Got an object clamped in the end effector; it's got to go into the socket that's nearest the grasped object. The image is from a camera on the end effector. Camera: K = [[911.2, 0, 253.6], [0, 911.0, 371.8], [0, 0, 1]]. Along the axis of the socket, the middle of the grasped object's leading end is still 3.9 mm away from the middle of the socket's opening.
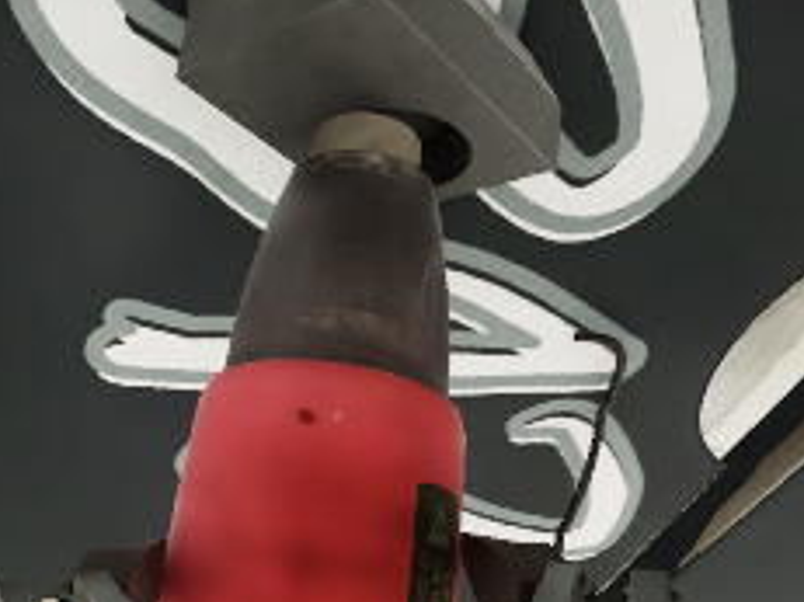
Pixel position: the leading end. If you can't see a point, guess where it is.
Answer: (367, 142)
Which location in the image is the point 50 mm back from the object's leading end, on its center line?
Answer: (346, 295)
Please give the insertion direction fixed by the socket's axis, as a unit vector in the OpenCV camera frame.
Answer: [0.15, -0.94, 0.29]
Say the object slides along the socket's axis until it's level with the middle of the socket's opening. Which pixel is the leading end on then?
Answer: (368, 131)
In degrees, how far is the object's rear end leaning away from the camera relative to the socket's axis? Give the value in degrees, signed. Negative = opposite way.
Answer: -1.2
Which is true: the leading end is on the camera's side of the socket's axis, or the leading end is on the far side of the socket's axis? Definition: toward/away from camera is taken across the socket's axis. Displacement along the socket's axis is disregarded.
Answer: Camera's side
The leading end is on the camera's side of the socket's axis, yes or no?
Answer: Yes
